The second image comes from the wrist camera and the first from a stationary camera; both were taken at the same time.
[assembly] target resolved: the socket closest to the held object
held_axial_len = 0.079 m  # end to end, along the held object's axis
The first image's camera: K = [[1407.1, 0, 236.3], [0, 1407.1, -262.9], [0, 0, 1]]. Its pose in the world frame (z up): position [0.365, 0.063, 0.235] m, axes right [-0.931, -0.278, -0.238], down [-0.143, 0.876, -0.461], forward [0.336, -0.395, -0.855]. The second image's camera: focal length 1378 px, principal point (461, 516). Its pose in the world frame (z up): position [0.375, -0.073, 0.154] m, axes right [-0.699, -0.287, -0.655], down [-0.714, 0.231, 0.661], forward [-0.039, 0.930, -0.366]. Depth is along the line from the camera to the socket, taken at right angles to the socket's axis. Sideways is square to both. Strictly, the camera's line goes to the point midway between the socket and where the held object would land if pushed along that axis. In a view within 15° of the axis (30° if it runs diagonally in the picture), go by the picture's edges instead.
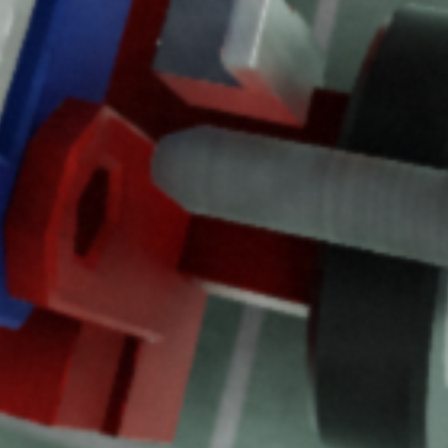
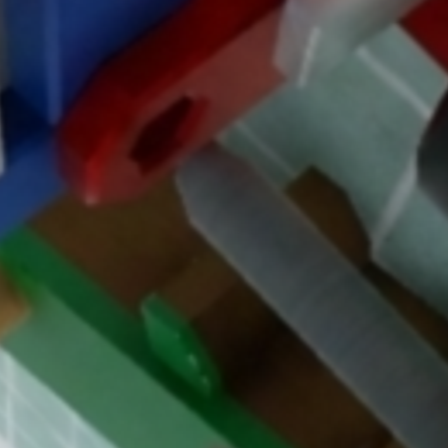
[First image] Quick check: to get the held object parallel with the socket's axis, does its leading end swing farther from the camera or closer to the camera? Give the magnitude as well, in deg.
closer, 2°
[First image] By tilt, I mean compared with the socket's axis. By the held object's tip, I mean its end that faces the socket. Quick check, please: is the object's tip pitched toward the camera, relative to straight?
No
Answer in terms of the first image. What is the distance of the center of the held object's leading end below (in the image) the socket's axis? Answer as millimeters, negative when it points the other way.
-5.9
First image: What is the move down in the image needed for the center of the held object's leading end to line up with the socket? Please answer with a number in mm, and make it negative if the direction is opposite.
5.9
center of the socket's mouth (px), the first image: (98, 211)
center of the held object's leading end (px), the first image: (158, 160)
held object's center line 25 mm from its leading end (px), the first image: (411, 211)
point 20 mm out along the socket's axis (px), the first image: (293, 257)
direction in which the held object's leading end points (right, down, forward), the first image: [-0.94, -0.08, 0.34]
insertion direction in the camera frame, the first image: [-0.94, -0.11, 0.32]
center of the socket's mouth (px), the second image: (165, 135)
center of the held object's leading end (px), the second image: (191, 160)
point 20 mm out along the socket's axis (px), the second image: (310, 279)
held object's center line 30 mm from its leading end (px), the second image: (412, 391)
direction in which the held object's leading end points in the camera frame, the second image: [-0.69, -0.72, 0.02]
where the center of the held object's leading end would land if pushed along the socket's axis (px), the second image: (150, 118)
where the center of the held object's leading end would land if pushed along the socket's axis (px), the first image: (106, 148)
